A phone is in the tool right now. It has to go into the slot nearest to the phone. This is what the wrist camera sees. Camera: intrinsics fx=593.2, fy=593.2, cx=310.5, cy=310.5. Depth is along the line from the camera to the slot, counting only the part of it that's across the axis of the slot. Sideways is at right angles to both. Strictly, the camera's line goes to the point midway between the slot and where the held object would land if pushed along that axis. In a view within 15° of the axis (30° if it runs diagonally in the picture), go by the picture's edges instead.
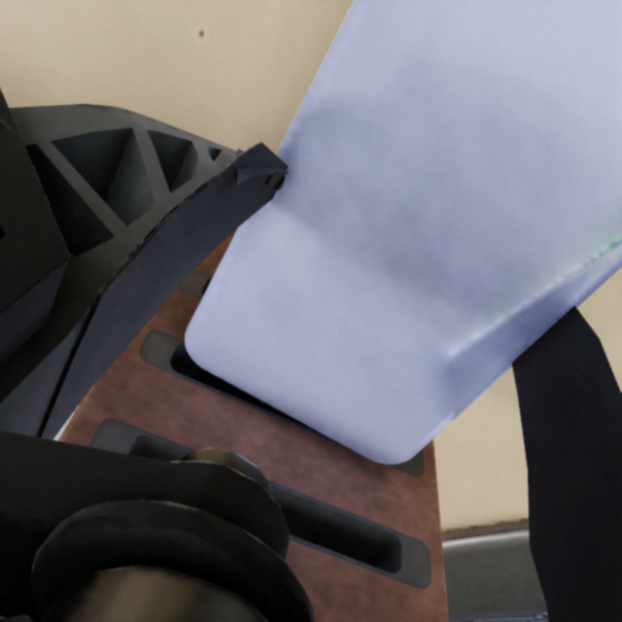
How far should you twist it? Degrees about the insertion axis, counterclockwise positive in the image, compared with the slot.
+6

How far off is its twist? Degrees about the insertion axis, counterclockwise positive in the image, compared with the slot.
-6

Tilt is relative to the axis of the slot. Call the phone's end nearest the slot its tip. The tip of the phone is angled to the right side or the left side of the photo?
It is angled to the left side.

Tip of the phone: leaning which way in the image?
Left

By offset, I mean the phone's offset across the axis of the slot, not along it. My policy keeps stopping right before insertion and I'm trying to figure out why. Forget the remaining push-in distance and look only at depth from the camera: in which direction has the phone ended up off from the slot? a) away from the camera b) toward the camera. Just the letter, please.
b

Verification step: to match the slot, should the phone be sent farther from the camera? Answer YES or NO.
YES

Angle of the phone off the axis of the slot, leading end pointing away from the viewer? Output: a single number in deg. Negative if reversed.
3

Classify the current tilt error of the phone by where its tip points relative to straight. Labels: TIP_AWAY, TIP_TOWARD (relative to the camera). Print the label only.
TIP_AWAY
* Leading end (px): (290, 406)
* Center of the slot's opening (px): (290, 405)
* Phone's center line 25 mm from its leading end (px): (336, 347)
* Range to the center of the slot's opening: 16.0 cm
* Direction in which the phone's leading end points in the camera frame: [-0.45, 0.66, 0.60]
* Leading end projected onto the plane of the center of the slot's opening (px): (287, 411)
